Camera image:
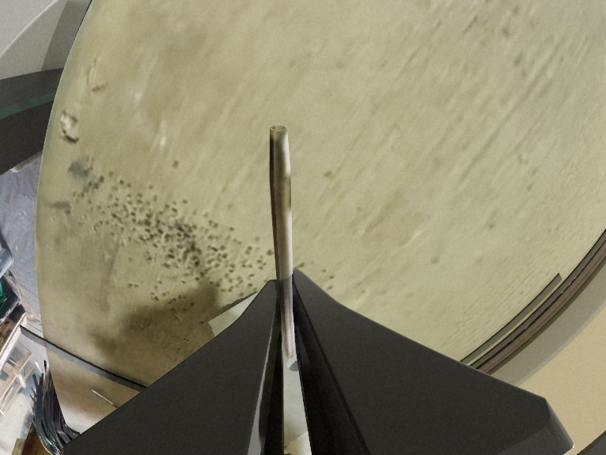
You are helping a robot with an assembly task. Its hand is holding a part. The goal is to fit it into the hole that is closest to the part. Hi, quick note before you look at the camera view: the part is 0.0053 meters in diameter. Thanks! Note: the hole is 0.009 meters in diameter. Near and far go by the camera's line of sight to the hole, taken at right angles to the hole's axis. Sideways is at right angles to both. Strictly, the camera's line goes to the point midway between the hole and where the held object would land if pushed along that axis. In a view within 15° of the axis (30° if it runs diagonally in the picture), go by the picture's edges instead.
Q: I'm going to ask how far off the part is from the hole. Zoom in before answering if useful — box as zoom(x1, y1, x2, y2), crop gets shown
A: zoom(230, 300, 330, 400)
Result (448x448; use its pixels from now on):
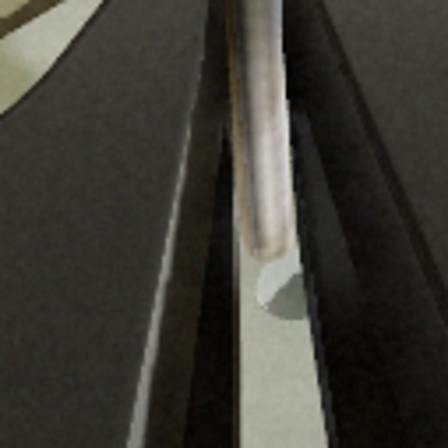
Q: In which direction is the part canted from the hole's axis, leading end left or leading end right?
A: Left
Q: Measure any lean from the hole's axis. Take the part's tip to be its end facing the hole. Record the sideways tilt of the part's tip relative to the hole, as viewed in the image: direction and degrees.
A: Left, 10°
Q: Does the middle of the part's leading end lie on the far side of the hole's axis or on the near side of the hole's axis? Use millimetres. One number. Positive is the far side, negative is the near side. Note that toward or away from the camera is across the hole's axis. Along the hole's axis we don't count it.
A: -3.1
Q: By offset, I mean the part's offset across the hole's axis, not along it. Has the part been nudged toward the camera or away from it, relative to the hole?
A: Toward it
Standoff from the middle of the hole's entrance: 13.8 mm
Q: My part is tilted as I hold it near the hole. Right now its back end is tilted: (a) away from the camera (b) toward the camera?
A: b
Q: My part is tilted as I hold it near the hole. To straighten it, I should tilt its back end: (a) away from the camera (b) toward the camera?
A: a
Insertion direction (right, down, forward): [0.23, 0.82, 0.53]
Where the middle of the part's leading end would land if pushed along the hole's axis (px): [301, 309]
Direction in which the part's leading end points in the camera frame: [-0.01, 0.77, 0.64]
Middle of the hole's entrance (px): [298, 283]
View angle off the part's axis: 25°
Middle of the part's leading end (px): [266, 242]
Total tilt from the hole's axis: 15°
